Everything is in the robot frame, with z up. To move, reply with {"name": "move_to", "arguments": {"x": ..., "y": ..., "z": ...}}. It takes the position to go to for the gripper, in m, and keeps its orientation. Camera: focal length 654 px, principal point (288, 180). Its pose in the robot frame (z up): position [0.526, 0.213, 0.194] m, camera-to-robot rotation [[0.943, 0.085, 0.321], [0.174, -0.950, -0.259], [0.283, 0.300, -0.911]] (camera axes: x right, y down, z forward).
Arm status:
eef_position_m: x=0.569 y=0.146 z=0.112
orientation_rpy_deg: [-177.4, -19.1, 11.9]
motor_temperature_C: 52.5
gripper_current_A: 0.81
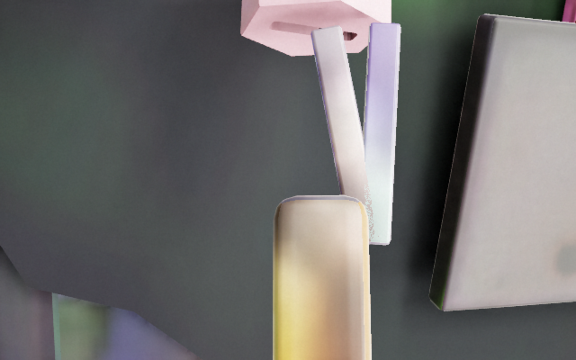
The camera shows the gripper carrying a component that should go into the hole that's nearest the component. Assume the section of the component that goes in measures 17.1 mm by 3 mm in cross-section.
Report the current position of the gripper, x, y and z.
x=0.569 y=0.146 z=0.112
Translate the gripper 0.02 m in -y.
{"name": "move_to", "arguments": {"x": 0.569, "y": 0.126, "z": 0.112}}
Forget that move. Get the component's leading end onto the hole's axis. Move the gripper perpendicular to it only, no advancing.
{"name": "move_to", "arguments": {"x": 0.565, "y": 0.140, "z": 0.100}}
